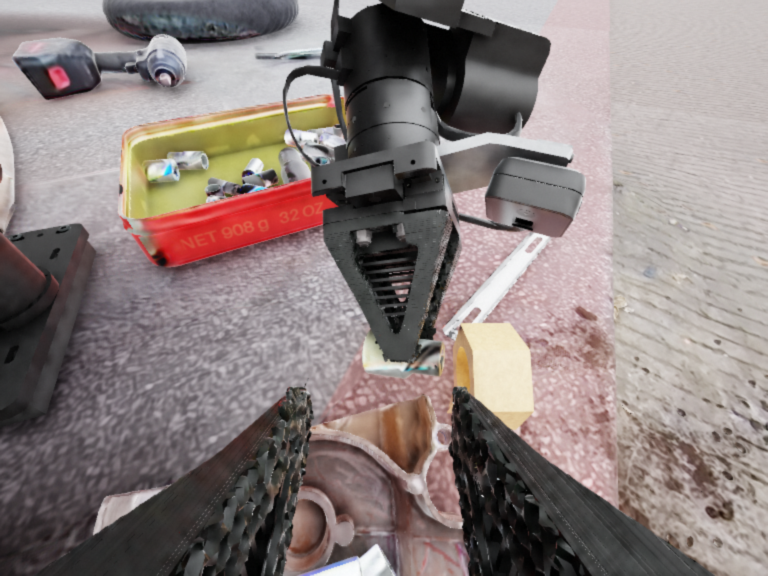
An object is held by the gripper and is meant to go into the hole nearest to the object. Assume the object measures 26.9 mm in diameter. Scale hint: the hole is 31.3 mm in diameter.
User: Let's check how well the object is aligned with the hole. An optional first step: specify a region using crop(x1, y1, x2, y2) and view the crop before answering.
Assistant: crop(320, 280, 490, 450)
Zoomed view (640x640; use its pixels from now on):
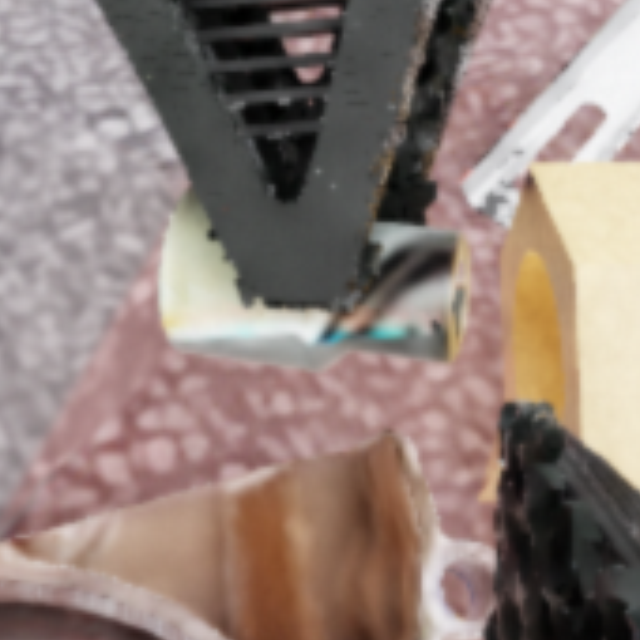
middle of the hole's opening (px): [536, 359]
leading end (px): [459, 297]
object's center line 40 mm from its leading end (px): [206, 266]
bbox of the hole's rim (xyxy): [513, 250, 563, 473]
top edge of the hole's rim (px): [530, 250]
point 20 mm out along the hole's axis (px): [399, 359]
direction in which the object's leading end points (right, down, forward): [0.94, 0.05, -0.33]
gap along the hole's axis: 11.0 mm
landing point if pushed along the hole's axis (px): [534, 296]
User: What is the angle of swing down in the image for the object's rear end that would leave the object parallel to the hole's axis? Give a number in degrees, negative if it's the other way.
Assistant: +7
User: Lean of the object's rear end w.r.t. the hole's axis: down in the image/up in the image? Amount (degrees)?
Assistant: up, 7 degrees
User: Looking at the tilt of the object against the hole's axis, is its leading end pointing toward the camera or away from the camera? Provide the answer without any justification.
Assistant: toward
